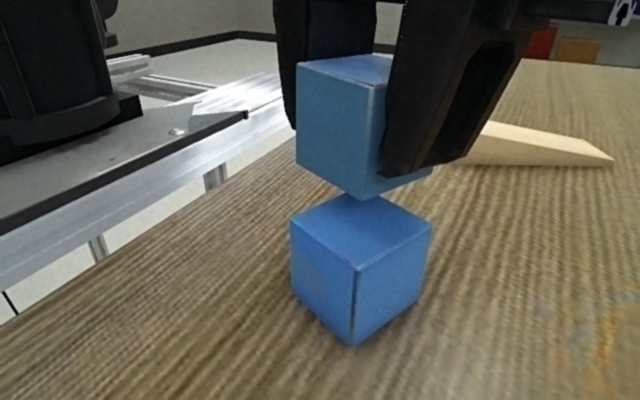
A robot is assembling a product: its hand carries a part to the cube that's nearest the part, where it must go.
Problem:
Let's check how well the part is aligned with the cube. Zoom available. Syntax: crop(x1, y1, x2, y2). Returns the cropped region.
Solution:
crop(170, 20, 550, 400)
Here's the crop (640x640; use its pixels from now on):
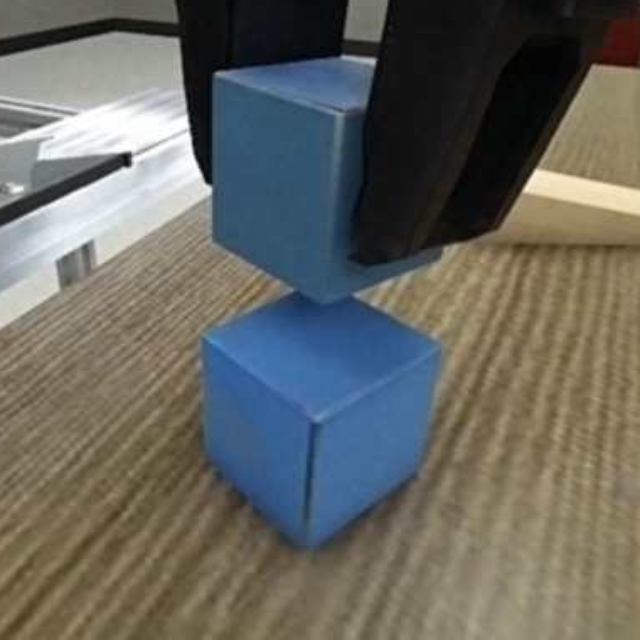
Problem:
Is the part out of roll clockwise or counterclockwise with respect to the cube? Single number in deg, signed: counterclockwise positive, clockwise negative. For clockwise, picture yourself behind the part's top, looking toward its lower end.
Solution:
0
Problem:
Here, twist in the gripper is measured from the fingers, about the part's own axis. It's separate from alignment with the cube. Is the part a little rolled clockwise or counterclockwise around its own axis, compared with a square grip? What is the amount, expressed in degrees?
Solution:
0 deg
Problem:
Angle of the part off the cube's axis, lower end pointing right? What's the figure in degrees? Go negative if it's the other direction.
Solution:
-1
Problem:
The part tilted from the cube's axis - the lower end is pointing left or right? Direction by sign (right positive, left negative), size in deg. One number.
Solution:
-1
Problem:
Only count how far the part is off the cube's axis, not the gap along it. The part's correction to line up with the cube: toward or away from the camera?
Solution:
Toward
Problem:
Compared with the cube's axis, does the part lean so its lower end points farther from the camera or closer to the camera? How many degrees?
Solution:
closer, 1 deg
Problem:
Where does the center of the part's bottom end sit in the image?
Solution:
(325, 250)
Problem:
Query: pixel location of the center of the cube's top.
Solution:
(319, 337)
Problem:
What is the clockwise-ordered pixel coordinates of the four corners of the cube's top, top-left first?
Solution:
(193, 331), (321, 276), (448, 343), (316, 422)
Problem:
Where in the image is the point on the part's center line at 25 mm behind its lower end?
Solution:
(339, 108)
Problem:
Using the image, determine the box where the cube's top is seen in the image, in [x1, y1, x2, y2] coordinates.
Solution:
[193, 276, 448, 422]
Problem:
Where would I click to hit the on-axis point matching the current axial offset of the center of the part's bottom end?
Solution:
(323, 289)
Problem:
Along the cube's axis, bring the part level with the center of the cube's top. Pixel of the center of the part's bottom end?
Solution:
(321, 295)
